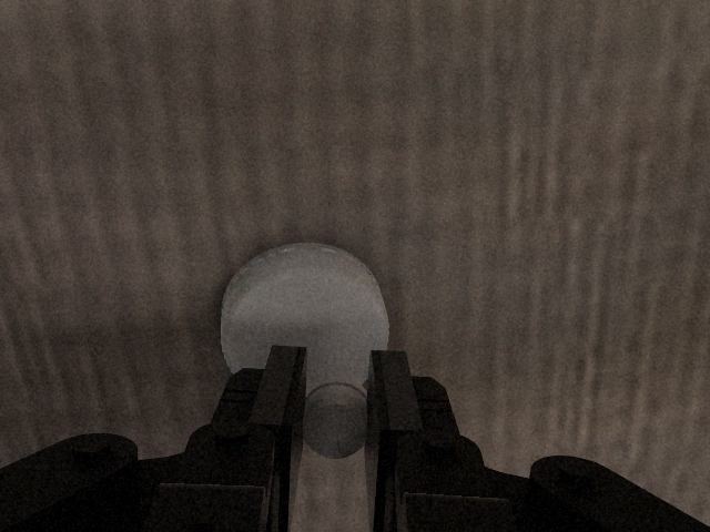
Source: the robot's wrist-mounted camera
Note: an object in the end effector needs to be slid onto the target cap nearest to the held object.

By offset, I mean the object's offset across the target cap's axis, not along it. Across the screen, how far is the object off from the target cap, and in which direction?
4.0 mm to the right
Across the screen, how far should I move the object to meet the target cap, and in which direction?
4.0 mm to the left
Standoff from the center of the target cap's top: 21.0 mm
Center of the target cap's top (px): (306, 342)
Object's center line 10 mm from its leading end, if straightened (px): (342, 439)
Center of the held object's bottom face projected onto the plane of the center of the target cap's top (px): (326, 349)
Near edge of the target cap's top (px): (294, 271)
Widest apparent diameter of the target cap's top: 166 px
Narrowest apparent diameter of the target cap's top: 137 px
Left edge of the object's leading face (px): (302, 411)
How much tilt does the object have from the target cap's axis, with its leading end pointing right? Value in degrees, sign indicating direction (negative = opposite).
6.9
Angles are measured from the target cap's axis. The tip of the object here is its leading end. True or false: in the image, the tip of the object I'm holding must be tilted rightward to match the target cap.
False
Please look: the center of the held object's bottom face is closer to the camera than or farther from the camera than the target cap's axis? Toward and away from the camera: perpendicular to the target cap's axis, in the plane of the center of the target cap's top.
Farther
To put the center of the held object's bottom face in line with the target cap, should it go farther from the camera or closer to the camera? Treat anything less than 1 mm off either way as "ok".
Closer
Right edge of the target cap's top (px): (388, 328)
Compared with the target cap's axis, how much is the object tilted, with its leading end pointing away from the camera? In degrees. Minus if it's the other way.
12.0
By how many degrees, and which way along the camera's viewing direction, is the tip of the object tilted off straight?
12.0° away from the camera
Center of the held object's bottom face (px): (336, 407)
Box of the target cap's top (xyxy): [223, 271, 388, 409]
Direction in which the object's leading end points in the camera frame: [0.01, -0.30, 0.95]
